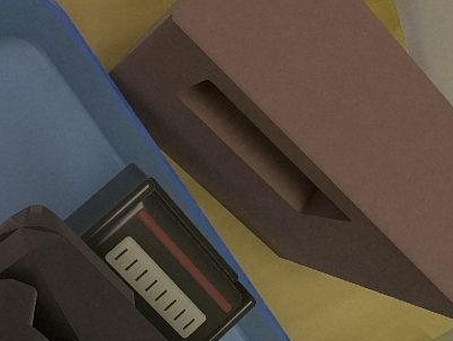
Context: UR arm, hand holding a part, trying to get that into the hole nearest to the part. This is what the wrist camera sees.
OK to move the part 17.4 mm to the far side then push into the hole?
Not yet. That move goes the wrong way. Tilt the part's tail end 9.3 deg right and 5.3 deg to the near side, pivoting on its leading end. Twist it 6.3 deg counterclockwise, as seen from its tail end. Shift the part 17.4 mm to the near side. Then guide it straight in.
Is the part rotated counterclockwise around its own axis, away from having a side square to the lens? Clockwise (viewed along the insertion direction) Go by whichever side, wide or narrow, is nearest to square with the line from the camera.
No
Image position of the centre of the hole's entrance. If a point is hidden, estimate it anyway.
(259, 155)
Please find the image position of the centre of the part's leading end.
(197, 228)
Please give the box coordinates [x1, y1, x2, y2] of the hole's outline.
[174, 78, 353, 222]
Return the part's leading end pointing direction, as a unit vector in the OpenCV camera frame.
[0.74, -0.66, 0.12]
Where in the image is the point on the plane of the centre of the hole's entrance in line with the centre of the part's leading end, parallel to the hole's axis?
(246, 166)
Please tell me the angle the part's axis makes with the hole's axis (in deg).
10.7 deg
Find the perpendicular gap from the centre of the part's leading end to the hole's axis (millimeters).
17.5 mm
